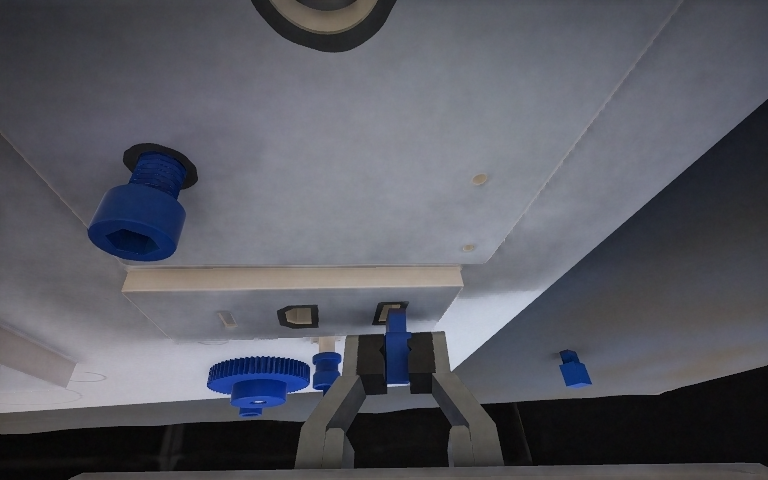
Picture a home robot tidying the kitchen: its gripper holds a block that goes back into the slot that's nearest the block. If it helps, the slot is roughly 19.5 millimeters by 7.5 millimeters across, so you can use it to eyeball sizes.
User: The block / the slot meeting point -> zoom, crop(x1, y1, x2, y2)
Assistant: crop(330, 290, 450, 410)
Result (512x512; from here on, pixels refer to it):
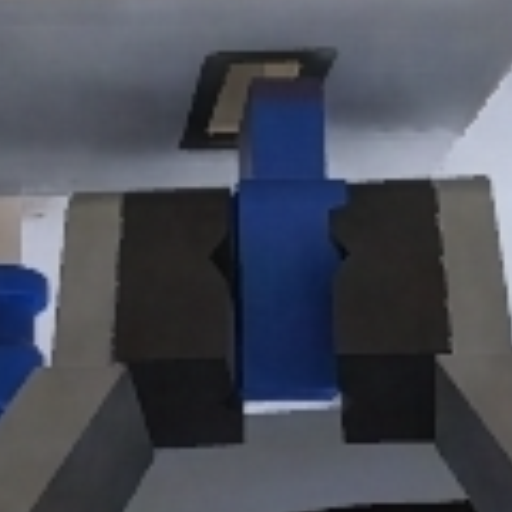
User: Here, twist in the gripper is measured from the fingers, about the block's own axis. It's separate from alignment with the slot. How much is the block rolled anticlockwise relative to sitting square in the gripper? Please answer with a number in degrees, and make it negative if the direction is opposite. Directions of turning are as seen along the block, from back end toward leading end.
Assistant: -9
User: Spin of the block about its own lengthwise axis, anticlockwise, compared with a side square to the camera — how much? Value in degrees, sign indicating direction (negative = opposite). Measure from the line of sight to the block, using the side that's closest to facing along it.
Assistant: -6
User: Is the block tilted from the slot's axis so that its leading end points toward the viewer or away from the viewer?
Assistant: toward
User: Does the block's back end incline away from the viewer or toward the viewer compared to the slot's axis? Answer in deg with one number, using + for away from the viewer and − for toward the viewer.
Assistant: +5
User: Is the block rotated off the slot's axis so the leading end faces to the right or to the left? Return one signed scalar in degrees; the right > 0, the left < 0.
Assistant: +4
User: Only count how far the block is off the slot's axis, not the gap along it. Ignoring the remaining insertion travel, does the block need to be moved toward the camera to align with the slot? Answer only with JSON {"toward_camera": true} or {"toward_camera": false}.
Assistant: {"toward_camera": false}
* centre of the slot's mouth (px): [252, 103]
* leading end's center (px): [277, 107]
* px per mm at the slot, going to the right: 10.1
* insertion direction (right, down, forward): [-0.09, -0.82, 0.57]
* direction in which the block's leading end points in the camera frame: [-0.02, -0.87, 0.49]
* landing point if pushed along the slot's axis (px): [275, 92]
